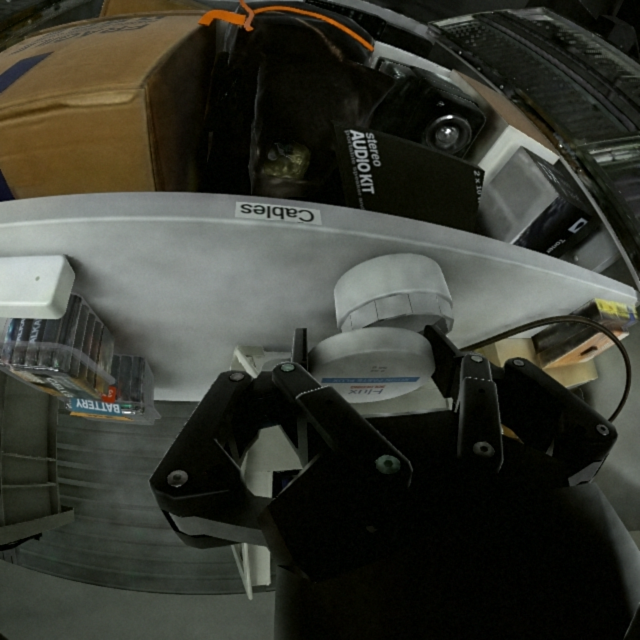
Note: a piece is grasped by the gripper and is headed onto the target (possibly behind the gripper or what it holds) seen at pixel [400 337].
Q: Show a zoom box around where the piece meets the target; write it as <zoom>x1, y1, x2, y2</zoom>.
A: <zoom>240, 170, 580, 510</zoom>
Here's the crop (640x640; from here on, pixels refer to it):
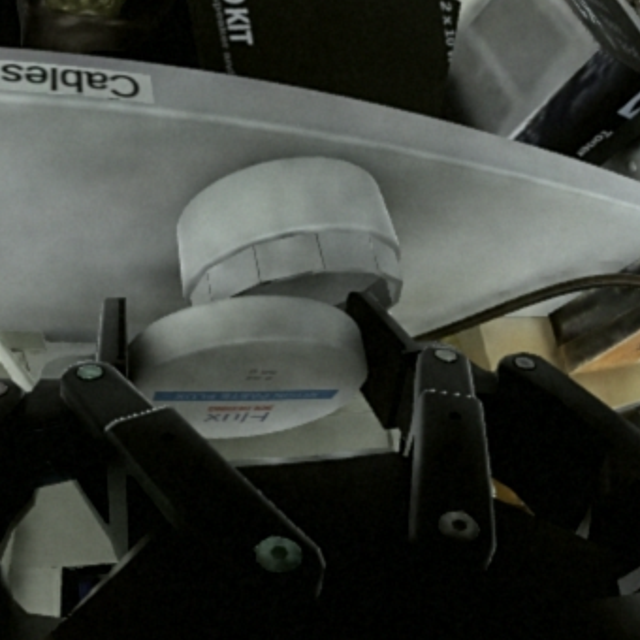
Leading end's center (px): [242, 356]
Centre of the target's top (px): [301, 315]
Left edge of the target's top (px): [197, 335]
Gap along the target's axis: 8 mm
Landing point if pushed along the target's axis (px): [237, 328]
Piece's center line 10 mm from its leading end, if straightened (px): [247, 392]
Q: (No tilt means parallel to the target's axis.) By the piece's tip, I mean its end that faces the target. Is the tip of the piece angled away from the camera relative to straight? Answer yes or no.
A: yes
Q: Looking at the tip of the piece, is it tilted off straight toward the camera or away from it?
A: Away
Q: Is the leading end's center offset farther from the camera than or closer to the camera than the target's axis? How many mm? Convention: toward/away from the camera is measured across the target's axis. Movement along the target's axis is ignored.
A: Farther, 1 mm
